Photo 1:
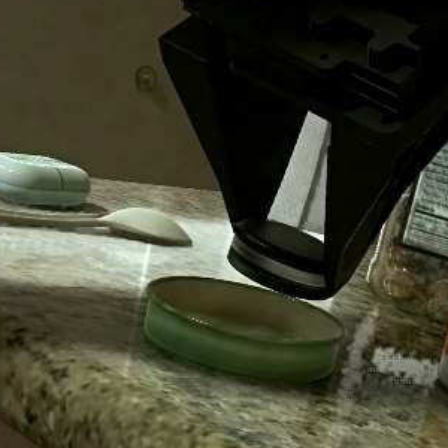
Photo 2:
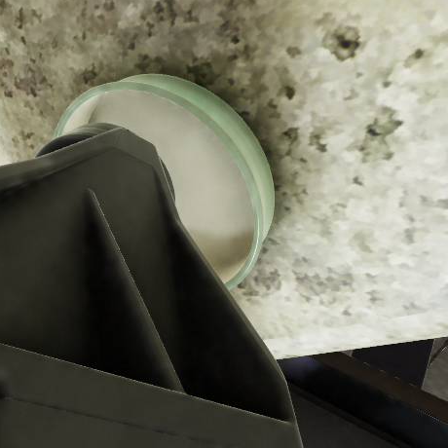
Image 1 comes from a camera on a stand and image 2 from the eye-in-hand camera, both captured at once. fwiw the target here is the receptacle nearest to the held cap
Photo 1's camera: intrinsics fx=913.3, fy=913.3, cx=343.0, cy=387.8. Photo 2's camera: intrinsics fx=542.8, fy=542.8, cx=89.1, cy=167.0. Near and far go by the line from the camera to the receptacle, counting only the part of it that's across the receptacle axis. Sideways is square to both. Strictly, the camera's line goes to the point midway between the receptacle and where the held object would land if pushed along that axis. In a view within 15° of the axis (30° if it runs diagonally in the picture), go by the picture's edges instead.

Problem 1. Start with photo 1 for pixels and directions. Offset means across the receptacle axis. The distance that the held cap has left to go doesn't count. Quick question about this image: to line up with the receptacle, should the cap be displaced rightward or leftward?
It should be displaced leftward.
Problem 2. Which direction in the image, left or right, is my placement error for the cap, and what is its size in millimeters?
Right, 8 mm
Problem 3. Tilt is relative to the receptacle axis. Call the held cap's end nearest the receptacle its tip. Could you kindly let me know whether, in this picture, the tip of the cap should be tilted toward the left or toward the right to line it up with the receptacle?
The tip should be tilted toward the right.
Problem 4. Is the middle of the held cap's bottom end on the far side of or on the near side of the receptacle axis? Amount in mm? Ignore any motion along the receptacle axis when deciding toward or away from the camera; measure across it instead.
far side, 5 mm
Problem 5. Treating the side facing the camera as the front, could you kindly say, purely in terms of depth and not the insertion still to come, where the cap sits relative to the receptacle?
Behind it
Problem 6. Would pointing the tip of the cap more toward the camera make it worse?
No
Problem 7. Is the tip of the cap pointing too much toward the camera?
No
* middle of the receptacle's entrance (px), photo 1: (249, 306)
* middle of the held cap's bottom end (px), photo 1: (279, 276)
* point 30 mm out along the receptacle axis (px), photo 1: (267, 225)
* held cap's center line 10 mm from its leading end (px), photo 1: (288, 250)
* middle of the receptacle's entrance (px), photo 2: (143, 199)
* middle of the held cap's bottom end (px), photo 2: (110, 190)
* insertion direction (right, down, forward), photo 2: [0.60, -0.42, 0.68]
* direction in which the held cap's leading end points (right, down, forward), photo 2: [0.51, -0.34, 0.79]
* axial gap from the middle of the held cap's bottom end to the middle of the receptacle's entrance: 12 mm
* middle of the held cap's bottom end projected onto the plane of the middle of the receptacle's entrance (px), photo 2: (133, 171)
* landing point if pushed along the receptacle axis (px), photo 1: (271, 308)
